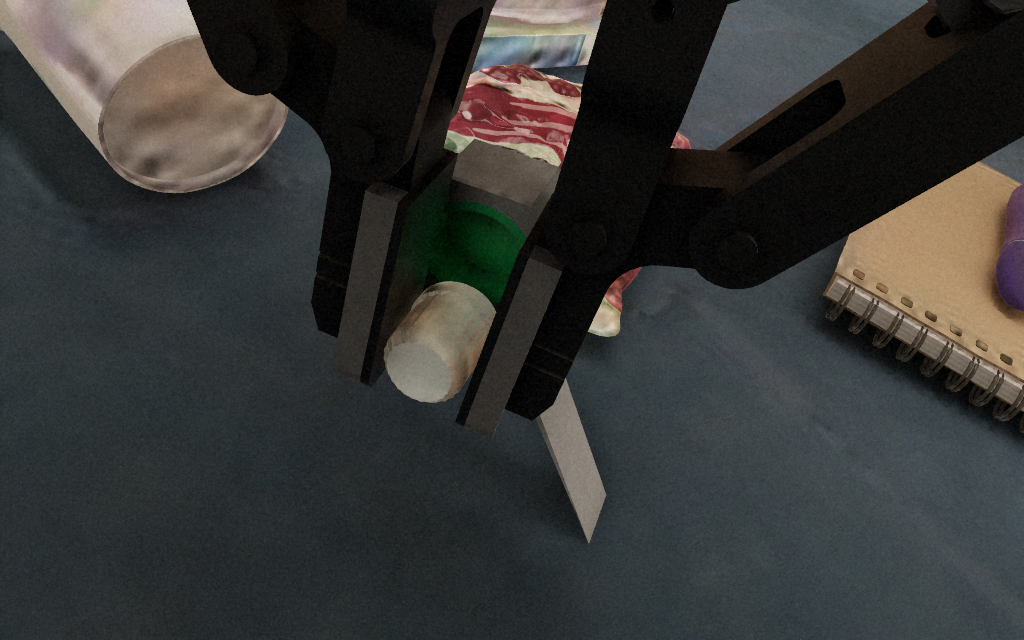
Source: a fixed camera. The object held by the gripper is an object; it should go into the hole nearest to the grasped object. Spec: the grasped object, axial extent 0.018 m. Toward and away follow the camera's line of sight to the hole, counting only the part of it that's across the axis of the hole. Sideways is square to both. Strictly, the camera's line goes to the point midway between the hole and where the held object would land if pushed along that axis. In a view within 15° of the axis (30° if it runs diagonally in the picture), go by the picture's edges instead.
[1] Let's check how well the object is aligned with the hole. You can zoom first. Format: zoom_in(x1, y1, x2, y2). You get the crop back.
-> zoom_in(360, 180, 620, 440)
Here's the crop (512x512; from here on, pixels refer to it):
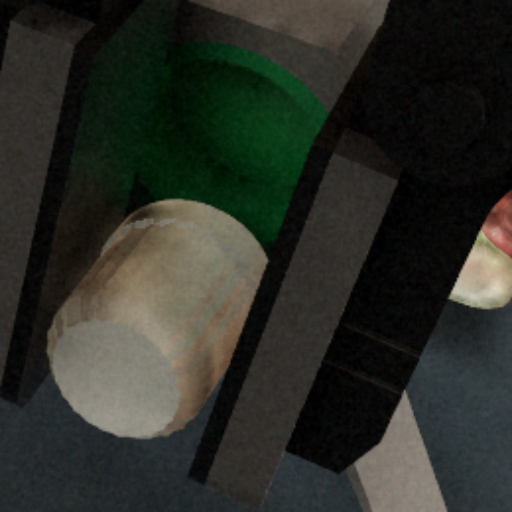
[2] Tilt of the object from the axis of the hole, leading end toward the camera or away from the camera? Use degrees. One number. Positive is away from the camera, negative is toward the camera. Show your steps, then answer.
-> If it were straight, the object would be seen about 44° from end-on
It's seen about 38° from end-on
Its rear end leans 44 - 38 = 6° toward the camera, so its leading end points away from the camera
=> 6
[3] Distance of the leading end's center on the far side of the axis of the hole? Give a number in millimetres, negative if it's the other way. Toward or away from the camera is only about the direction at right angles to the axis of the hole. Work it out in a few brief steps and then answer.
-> Leading end at (192, 273), hole at (224, 153)
Gap along the axis ≈ 6.6 mm
Pushed straight in, it lands at (219, 234)
Its miss has a component of 67.6 px away from the camera
Scale that way ≈ 8.05 px/mm
Offset = 67.6 / 8.05 = 8.4 mm
=> 8.4
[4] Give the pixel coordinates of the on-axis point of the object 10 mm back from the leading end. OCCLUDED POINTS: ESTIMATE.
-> (149, 330)
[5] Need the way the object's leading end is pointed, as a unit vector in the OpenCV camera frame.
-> [0.31, -0.50, 0.81]
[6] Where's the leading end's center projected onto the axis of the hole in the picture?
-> (196, 191)
